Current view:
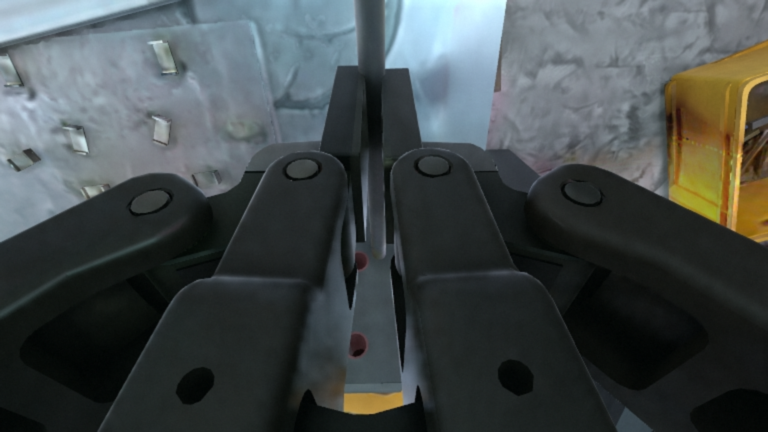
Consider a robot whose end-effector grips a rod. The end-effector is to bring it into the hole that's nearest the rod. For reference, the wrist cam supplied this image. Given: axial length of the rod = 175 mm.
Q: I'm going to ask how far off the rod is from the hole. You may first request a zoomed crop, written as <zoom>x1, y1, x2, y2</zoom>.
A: <zoom>320, 200, 440, 320</zoom>
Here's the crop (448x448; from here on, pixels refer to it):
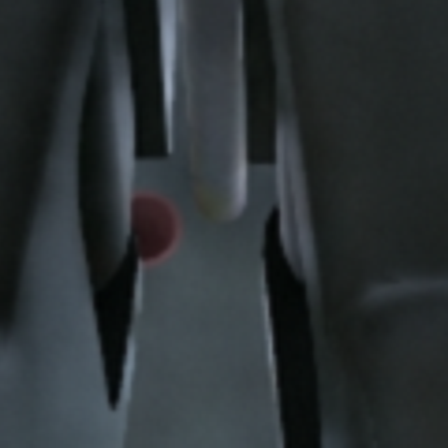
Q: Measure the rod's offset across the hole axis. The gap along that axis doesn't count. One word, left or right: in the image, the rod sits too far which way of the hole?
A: right
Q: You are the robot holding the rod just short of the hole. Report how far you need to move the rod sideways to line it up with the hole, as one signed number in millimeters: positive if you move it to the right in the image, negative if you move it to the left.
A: -9.6 mm
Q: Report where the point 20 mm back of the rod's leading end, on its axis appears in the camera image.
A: x=216, y=113
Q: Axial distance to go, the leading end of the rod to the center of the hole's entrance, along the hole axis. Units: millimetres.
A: 0.5 mm
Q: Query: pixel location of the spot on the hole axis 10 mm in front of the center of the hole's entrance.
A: x=134, y=189
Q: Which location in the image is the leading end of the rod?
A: x=220, y=201
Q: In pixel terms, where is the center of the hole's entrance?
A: x=141, y=228
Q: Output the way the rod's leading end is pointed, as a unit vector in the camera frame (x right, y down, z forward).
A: [0.01, 0.56, 0.83]
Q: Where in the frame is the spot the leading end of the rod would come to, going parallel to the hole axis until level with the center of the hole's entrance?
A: x=220, y=203
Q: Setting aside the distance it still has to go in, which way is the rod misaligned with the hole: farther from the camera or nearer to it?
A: Farther
